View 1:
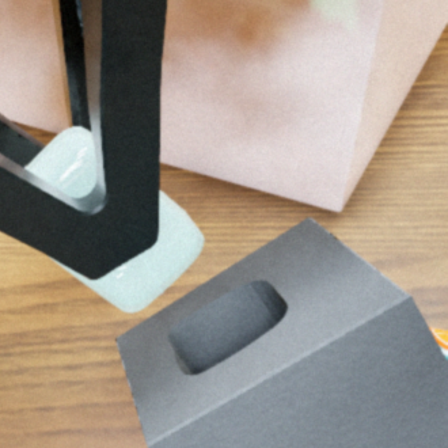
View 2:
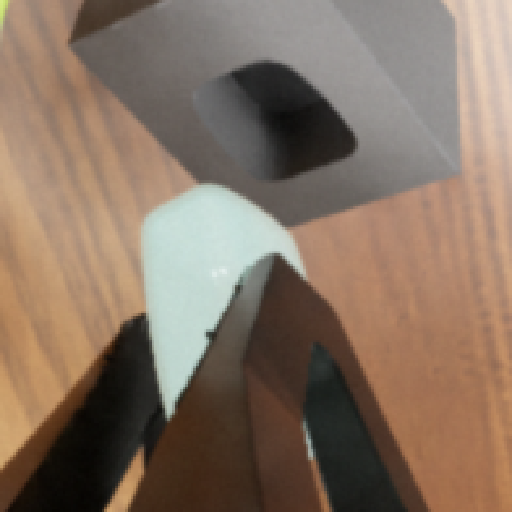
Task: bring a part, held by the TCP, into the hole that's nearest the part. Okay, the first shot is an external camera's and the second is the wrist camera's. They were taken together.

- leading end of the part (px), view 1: (163, 267)
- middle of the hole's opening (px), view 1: (224, 324)
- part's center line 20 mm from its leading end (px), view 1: (98, 215)
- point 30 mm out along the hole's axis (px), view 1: (143, 208)
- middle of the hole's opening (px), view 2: (271, 123)
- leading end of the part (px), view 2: (213, 220)
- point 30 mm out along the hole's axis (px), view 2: (248, 286)
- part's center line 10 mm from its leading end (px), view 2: (223, 277)
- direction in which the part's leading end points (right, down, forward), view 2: [-0.12, -0.71, 0.69]
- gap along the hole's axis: 12 mm
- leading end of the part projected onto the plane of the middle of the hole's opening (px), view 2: (224, 162)
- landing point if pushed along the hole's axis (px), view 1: (192, 308)
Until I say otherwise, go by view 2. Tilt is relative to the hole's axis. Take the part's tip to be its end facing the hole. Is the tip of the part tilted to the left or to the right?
The tip is tilted to the left.
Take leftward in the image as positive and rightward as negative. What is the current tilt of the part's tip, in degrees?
16°
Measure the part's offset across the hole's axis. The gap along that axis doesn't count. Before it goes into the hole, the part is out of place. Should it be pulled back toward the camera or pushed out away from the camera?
Pulled back
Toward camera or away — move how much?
11 mm toward the camera.
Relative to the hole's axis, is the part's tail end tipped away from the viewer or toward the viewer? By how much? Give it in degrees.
2 degrees away
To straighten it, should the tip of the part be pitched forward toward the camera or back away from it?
The tip should be pitched back away from the camera.
